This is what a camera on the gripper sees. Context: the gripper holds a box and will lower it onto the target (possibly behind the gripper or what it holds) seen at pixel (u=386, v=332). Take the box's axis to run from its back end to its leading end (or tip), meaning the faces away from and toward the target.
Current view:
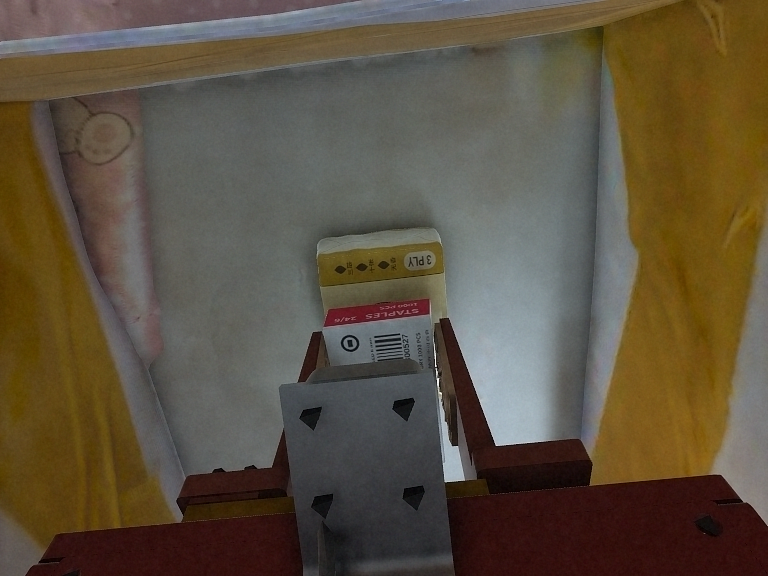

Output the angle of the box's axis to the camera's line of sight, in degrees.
37

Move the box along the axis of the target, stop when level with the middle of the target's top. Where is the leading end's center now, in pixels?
[387, 353]

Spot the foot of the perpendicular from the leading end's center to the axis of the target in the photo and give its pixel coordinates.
[387, 354]

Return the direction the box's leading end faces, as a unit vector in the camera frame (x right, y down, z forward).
[-0.01, -0.44, 0.90]

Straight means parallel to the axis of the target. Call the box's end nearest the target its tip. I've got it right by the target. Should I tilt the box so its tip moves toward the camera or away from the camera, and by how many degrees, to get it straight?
Tip away from the camera, 3°

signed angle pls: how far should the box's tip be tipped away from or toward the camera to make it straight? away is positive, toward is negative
+3°

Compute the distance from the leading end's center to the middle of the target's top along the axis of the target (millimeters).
18.8

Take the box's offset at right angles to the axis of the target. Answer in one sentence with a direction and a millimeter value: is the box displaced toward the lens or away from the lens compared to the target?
It is displaced 10.6 mm away from the lens.

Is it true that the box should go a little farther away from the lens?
No

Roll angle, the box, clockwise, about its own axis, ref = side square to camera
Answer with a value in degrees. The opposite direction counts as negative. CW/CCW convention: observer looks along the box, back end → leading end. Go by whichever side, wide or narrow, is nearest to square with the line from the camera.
-5

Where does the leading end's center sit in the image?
[388, 377]

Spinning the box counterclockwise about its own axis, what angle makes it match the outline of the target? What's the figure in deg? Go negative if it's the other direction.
0

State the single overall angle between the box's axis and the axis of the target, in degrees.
3
